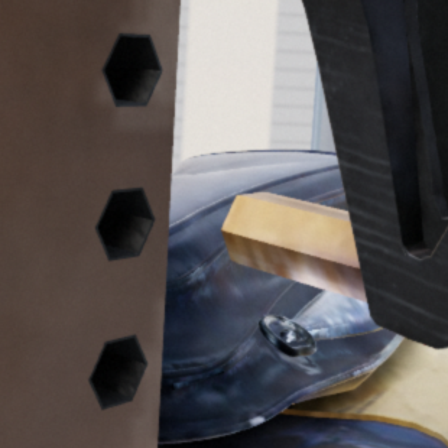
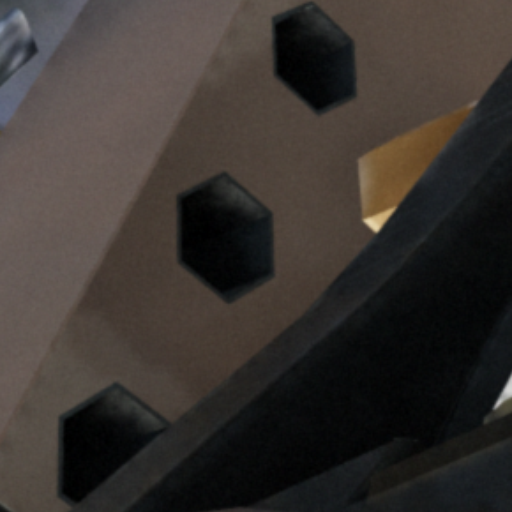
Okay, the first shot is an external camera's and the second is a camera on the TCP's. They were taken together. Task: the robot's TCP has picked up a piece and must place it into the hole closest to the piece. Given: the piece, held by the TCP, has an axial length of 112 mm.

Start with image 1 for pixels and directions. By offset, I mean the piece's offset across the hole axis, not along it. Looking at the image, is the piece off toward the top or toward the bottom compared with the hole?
It's off toward the top of the image.

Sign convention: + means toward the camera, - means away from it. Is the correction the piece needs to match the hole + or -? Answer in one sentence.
The correction is -.

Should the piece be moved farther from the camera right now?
Yes

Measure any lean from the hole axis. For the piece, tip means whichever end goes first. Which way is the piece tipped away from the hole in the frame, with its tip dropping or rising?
rising

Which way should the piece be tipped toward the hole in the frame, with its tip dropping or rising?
dropping

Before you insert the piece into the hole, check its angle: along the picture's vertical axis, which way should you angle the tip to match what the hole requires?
Down
